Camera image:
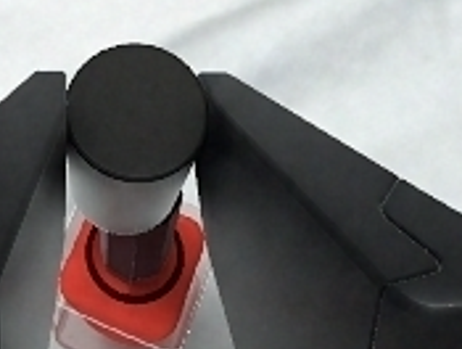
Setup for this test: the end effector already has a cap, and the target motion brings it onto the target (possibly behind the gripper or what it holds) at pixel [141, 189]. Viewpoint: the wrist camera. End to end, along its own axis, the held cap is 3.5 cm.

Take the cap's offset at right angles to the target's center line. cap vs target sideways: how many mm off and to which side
2.8 mm, left
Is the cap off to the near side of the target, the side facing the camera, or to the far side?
far
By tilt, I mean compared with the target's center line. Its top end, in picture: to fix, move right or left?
left
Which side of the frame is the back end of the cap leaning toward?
Right
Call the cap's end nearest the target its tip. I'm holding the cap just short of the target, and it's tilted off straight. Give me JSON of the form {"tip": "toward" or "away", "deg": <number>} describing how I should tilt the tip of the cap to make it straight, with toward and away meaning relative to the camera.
{"tip": "toward", "deg": 8}
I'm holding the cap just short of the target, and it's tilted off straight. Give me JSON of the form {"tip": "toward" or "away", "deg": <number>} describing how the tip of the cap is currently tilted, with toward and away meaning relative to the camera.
{"tip": "away", "deg": 8}
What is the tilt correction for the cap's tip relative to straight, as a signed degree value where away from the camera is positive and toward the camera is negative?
-8°
